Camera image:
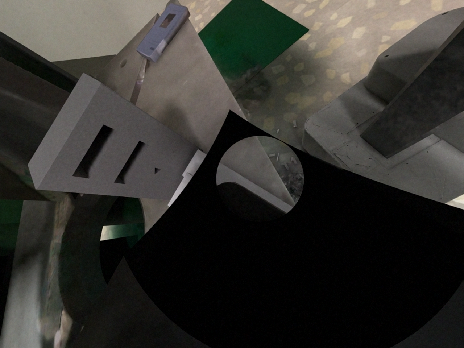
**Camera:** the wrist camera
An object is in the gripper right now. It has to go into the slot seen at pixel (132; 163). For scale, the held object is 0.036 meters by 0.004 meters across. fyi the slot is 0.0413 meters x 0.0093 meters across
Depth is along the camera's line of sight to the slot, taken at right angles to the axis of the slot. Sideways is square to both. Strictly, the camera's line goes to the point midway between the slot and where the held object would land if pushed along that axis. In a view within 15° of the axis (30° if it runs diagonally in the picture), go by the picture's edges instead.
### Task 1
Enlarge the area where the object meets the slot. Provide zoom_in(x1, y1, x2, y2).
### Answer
zoom_in(80, 110, 200, 230)
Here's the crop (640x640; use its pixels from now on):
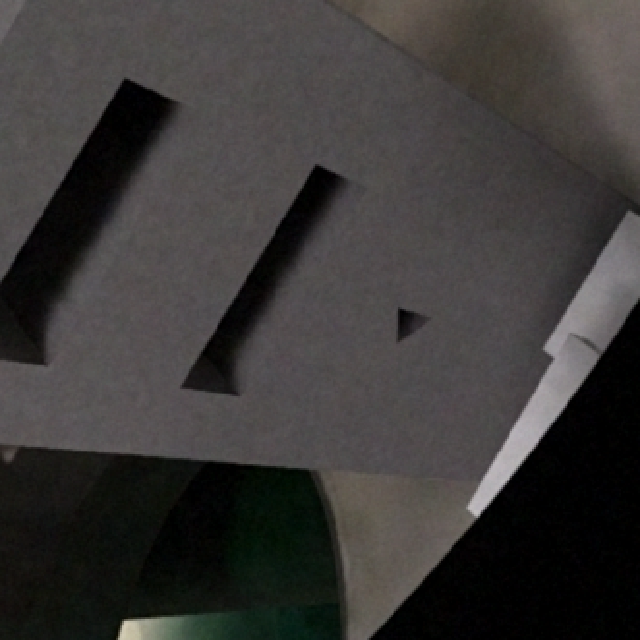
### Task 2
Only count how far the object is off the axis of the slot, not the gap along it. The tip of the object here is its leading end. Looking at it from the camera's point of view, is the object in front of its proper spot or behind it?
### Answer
behind
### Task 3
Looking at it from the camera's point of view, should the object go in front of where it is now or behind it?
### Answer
front
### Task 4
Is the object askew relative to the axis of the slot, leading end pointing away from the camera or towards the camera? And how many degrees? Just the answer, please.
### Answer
Towards, 1°
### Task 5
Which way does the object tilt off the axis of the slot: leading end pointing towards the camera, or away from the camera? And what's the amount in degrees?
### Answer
Towards, 1°
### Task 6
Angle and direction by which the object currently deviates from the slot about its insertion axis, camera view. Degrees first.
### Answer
2° counterclockwise
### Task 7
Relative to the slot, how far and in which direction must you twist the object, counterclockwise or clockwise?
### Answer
Twist it 2° clockwise.
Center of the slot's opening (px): [277, 284]
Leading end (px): [526, 421]
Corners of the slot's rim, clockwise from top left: [316, 164], [368, 187], [240, 397], [179, 387]
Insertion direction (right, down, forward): [-0.76, -0.48, 0.44]
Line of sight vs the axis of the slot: 35°
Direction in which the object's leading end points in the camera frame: [-0.77, -0.49, 0.42]
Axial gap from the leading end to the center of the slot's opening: 3.41 cm
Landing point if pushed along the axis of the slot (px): [421, 331]
